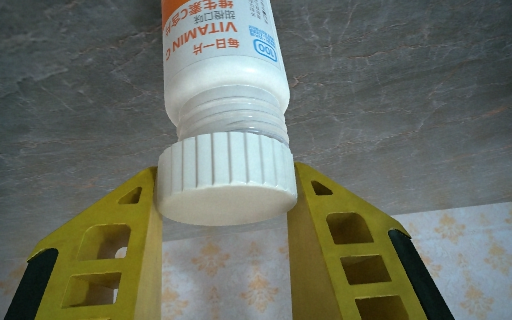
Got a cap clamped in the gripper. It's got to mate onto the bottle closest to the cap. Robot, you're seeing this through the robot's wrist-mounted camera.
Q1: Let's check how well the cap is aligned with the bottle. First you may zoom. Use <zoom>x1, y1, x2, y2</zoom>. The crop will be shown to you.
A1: <zoom>100, 30, 360, 290</zoom>
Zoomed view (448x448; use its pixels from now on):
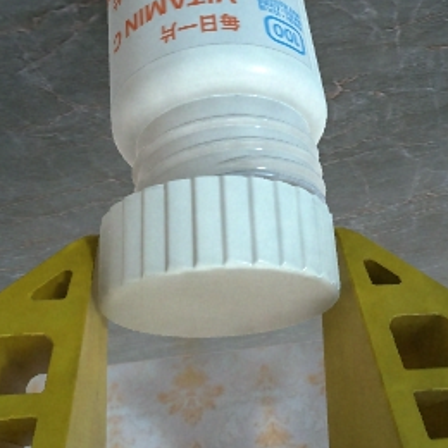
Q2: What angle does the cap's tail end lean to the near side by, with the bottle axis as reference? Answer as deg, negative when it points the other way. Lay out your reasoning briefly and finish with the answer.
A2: If it were straight, the cap would be seen about 66° from end-on
It's seen about 66° from end-on
Its tail end leans 66 - 66 = 0°
Answer: 0
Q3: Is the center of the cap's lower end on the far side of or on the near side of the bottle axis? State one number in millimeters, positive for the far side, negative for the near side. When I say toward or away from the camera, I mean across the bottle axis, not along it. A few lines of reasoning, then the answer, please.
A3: Leading end at (218, 230), bottle at (233, 223)
Gap along the axis ≈ 2.5 mm
Pushed straight on, it lands at (217, 218)
Its miss has a component of 7.2 px to the near side
Scale that way ≈ 2.26 px/mm
Offset = 7.2 / 2.26 = 3.2 mm
Answer: -3.2
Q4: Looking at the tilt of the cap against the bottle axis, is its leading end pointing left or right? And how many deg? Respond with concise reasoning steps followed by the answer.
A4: Leading end at (218, 230)
10 mm back along its center line: (220, 282)
If it were straight, that would be at (224, 282)
The difference has a component of 3.5 px left
At about 5.69 px/mm, that's 3.5 / 5.69 = 0.6 mm
Its tail end leans asin(0.6 / 10) = 3° that way, so its leading end points right
Answer: Right, 3°
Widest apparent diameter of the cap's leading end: 231 px
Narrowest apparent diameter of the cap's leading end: 95 px
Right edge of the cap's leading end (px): (331, 223)
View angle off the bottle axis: 65°
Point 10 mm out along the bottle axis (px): (239, 272)
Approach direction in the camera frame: [-0.14, -0.90, 0.41]
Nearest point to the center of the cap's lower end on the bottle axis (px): (235, 236)
